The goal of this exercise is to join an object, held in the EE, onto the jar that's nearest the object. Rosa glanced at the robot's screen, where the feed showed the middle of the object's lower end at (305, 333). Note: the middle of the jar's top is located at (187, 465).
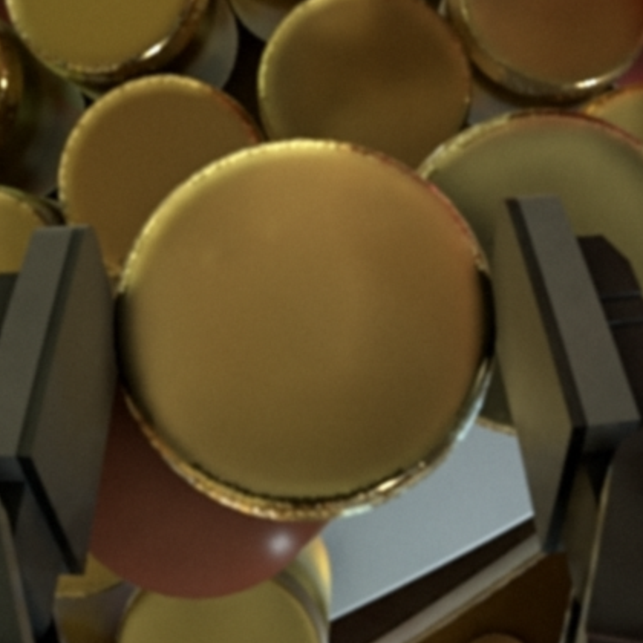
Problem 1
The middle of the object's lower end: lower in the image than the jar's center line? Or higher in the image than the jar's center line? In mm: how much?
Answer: 20.9 mm higher
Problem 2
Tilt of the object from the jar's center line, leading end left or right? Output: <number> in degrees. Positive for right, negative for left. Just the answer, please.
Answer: 0
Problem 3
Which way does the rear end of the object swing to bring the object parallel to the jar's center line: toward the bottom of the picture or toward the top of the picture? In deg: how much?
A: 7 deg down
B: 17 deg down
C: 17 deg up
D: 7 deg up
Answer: B
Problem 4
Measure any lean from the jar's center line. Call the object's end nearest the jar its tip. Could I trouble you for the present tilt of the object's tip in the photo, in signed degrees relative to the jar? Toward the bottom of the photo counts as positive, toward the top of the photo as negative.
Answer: +17°
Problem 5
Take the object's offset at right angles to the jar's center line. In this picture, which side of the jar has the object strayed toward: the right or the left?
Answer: It has strayed toward the right.
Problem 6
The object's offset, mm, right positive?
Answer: 18.2 mm
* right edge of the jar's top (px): (333, 467)
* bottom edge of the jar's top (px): (189, 600)
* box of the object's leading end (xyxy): [121, 162, 491, 520]
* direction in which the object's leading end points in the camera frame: [0.09, 0.39, 0.92]
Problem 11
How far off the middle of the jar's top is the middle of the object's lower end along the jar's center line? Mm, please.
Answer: Hard to tell from nearly end-on: roughly 3 to 19 mm. A look from the side would settle it.
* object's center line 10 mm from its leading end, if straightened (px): (302, 337)
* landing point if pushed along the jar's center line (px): (309, 329)
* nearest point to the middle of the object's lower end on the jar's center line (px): (174, 480)
